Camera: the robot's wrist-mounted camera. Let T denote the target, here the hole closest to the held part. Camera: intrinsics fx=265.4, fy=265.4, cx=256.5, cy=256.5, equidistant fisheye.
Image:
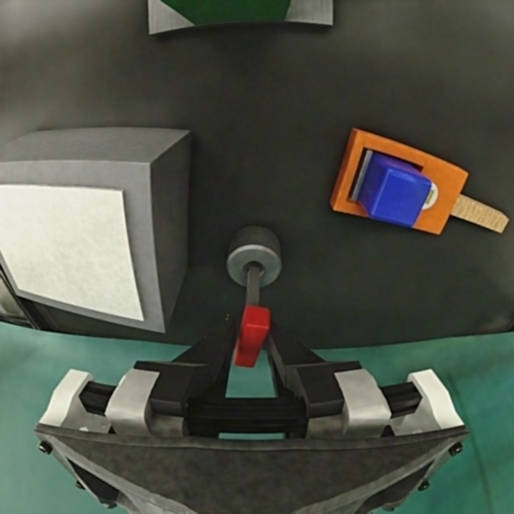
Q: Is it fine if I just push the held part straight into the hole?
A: Yes. It's lined up and straight, so guide it straight in.
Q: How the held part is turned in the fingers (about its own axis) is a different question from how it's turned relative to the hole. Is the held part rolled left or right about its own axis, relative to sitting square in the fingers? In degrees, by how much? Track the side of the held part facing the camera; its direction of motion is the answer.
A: Unclear from this view: probably between 10.0 degrees left and 20.0 degrees right. A closer look or another angle would help.
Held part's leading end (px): (254, 270)
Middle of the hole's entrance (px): (253, 269)
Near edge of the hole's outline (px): (254, 261)
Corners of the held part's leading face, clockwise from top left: (249, 265), (260, 267), (257, 274), (248, 273)
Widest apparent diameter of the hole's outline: 21 px
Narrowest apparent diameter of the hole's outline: 16 px
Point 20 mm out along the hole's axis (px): (252, 286)
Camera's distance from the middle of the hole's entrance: 20.9 cm
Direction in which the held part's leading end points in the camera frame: [0.02, -0.60, 0.80]
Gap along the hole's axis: 1.0 mm
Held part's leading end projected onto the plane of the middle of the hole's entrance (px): (254, 269)
